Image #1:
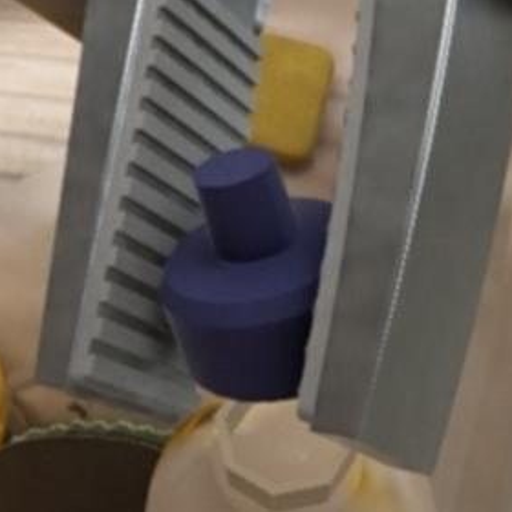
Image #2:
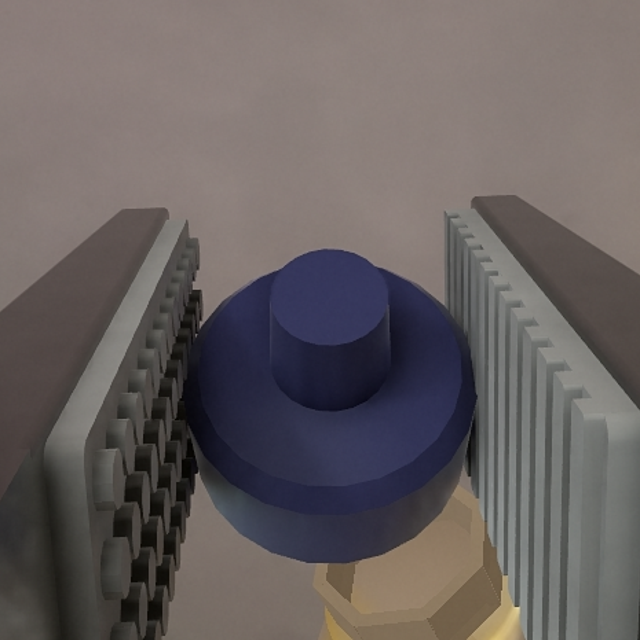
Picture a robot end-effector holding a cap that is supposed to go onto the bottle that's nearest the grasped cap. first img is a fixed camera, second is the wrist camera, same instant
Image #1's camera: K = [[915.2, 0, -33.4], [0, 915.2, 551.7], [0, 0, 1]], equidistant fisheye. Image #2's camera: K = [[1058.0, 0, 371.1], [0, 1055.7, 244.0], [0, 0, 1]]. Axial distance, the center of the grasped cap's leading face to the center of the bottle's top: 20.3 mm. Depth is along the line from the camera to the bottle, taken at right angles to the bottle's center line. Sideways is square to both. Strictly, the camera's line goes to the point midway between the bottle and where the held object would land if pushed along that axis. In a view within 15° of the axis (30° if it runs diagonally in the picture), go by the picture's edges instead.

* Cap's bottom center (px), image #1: (286, 333)
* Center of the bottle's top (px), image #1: (285, 426)
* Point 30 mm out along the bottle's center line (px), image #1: (275, 305)
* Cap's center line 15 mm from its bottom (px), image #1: (251, 222)
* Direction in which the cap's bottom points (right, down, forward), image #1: [0.43, 0.66, 0.62]
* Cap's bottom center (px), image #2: (331, 432)
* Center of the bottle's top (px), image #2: (399, 544)
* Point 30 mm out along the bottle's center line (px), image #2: (290, 341)
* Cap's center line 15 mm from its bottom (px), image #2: (330, 345)
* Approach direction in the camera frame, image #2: [0.34, 0.76, 0.55]
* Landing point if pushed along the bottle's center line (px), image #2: (402, 563)
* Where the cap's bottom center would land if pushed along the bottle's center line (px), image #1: (290, 410)
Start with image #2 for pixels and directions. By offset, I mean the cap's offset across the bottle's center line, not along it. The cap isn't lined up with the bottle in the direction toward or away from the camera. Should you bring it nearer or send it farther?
Farther
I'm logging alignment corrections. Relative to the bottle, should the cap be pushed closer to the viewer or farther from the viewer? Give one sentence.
It should be pushed farther from the viewer.
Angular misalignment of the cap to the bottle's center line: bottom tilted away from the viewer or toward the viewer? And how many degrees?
Away, 23°
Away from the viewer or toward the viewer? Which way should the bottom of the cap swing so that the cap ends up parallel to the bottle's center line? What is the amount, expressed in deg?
Toward, 23°
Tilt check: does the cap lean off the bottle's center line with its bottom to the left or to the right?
Left
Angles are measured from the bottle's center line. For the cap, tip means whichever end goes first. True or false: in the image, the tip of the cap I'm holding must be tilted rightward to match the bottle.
True
